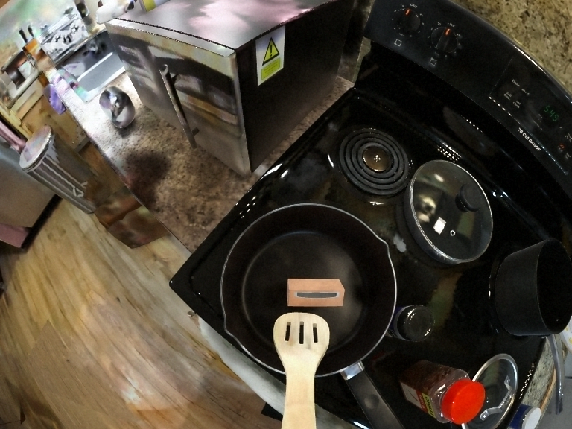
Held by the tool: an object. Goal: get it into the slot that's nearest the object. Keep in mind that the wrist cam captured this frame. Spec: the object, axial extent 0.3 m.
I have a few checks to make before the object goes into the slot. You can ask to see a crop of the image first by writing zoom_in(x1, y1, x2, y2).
zoom_in(200, 230, 380, 410)
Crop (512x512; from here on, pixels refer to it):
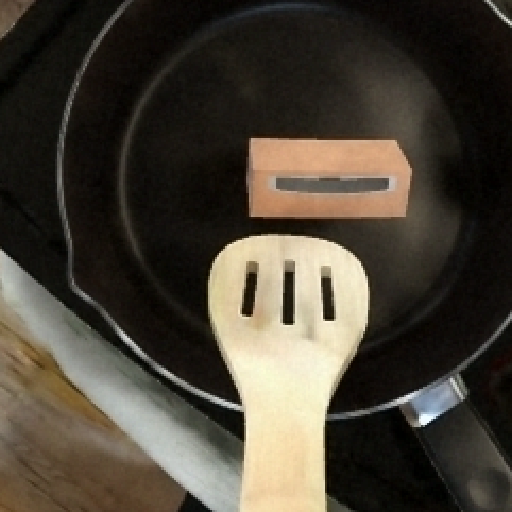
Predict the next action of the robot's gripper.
Tilt the object's back end 4° right and 6° away from the camera, pivoting on its leading end. Move the object 22.1 mm right and 19.5 mm towards the camera. Then slide it straight in.
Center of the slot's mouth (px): [332, 186]
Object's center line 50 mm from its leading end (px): [289, 301]
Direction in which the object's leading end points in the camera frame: [0.07, -0.06, 1.00]
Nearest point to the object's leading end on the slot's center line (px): [333, 189]
